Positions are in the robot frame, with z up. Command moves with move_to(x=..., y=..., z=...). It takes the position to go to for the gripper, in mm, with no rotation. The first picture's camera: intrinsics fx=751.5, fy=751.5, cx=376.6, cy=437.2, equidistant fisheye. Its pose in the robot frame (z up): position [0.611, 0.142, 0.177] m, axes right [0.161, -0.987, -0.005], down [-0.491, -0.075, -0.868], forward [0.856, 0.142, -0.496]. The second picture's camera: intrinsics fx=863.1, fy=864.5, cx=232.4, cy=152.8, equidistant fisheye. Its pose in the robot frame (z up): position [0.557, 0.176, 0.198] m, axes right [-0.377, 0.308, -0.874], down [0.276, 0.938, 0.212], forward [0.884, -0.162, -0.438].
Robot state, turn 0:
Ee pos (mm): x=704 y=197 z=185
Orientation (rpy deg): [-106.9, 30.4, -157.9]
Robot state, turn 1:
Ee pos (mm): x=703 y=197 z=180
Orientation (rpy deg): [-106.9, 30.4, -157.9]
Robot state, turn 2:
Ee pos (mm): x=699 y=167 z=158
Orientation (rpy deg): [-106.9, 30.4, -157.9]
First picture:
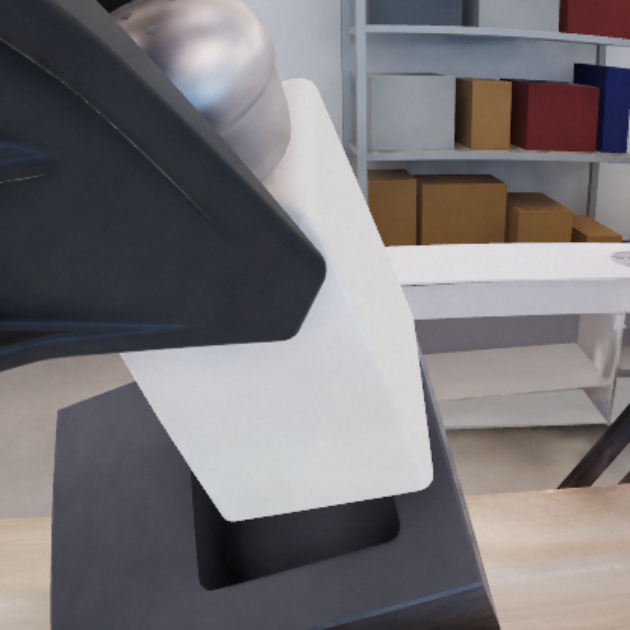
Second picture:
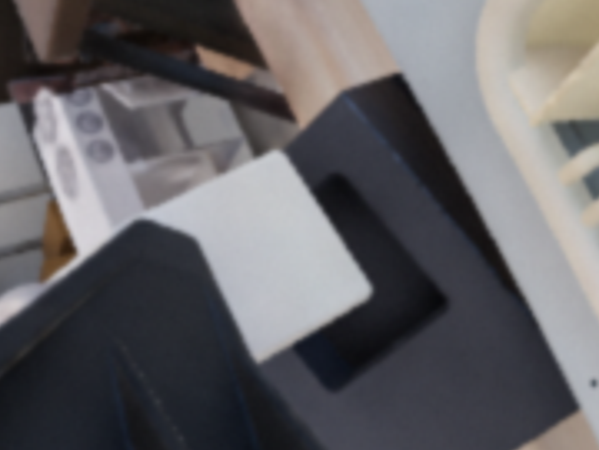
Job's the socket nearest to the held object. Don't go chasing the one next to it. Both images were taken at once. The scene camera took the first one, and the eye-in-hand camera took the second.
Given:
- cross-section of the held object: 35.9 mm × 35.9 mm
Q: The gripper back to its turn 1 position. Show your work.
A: Now at x=699 y=167 z=158
Move by x=4 y=30 z=22
x: 699 + 4 = 703
y: 167 + 30 = 197
z: 158 + 22 = 180
Answer: move_to(x=703, y=197, z=180)
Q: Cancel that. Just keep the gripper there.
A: move_to(x=699, y=167, z=158)
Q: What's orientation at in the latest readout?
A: [-106.9, 30.4, -157.9]
